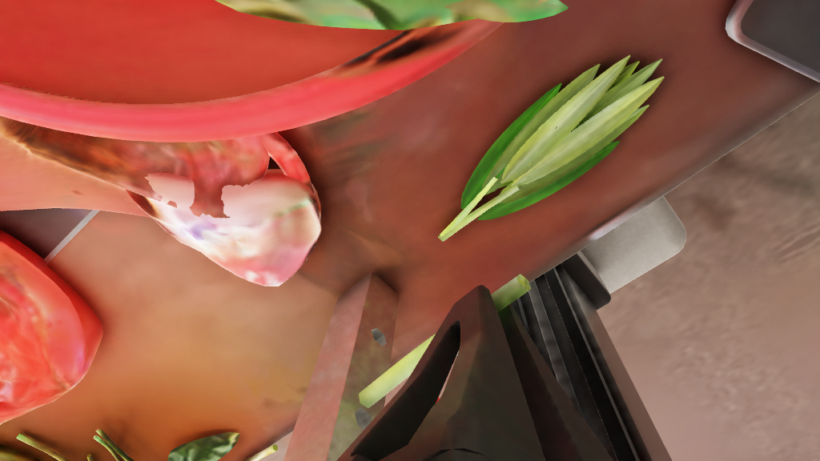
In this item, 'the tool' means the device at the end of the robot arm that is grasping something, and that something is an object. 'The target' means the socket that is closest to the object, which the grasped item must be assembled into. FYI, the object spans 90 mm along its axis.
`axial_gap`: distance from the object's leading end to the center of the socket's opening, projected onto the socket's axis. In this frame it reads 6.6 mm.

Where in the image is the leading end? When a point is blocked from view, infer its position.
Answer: (366, 398)
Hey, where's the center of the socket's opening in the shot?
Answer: (364, 419)
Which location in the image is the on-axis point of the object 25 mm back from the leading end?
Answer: (401, 372)
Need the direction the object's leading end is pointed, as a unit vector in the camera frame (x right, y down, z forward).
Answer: [-0.58, 0.58, 0.57]
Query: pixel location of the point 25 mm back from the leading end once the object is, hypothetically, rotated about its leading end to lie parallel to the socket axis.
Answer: (411, 367)
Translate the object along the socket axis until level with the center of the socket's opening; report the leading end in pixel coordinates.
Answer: (355, 406)
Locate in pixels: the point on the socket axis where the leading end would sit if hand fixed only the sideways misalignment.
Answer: (375, 412)
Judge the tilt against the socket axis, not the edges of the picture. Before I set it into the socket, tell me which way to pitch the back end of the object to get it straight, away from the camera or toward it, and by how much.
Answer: Away from the camera by 16°
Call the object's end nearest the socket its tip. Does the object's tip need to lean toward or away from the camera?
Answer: It needs to lean toward the camera.
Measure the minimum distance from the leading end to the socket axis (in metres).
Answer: 0.0064 m
